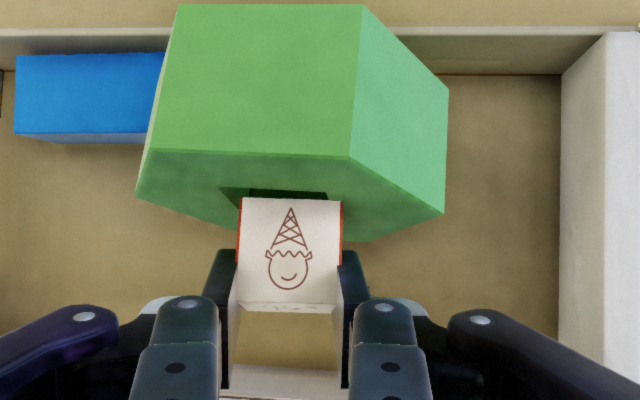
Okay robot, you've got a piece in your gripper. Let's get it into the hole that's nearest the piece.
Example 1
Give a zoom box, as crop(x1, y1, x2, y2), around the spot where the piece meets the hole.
crop(180, 100, 460, 380)
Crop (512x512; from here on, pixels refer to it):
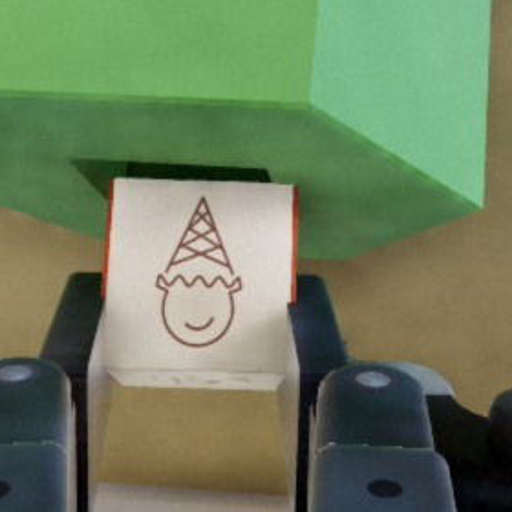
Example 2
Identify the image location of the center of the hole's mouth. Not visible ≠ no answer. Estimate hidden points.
(186, 194)
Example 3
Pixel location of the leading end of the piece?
(206, 204)
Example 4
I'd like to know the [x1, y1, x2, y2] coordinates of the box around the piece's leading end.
[109, 176, 298, 228]
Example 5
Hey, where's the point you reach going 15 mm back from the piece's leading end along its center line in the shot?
(202, 298)
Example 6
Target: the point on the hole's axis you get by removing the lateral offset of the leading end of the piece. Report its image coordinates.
(185, 202)
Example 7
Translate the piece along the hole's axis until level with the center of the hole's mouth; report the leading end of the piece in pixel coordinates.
(207, 196)
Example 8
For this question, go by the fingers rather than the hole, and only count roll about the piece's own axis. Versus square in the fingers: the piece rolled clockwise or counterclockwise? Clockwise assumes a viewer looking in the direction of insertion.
Counterclockwise
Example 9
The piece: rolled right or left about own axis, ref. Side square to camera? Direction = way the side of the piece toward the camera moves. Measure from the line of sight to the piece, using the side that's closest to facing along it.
Left
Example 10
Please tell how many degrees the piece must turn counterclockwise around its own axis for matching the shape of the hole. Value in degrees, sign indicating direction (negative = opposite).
9
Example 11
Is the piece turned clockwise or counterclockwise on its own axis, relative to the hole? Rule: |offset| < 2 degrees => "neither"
Clockwise
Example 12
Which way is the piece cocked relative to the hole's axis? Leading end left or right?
Left
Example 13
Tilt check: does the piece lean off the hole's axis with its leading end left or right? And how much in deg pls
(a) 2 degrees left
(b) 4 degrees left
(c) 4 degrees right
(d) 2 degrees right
b
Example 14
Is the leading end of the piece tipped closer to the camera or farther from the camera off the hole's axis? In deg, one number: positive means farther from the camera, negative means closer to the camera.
0
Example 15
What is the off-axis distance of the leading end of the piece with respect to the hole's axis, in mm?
3.4
